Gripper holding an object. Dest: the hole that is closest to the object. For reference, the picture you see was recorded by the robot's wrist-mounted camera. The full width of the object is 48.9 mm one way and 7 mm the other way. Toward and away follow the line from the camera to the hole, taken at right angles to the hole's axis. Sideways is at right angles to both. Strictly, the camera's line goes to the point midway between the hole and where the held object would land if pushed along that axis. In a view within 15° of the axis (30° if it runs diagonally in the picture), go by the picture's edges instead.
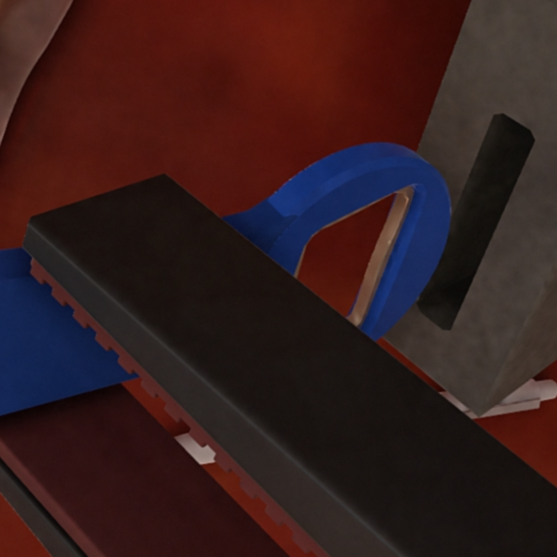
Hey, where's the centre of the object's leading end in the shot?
[432, 248]
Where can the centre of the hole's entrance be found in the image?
[470, 229]
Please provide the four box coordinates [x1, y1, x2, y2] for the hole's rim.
[414, 108, 537, 334]
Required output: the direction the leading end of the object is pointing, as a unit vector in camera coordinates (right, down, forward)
[0.74, -0.13, 0.66]
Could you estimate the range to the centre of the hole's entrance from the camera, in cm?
18.5 cm
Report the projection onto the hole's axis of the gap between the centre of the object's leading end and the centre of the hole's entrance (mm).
14 mm
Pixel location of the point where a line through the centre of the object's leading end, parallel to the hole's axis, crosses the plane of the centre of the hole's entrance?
[471, 230]
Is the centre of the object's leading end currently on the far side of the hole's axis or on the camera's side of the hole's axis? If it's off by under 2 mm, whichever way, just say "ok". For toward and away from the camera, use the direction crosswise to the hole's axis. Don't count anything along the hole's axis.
ok
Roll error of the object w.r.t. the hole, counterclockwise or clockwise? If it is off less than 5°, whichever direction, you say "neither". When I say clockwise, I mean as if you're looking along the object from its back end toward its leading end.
neither
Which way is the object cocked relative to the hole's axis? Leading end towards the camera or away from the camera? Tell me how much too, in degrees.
towards, 3°
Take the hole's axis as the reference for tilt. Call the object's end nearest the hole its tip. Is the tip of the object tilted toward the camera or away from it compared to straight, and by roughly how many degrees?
Toward the camera, 3°
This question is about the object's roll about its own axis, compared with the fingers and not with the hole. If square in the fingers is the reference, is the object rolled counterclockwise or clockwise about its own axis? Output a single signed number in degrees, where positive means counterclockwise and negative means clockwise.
8
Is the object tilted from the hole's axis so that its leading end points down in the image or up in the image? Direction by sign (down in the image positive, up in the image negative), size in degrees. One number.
9
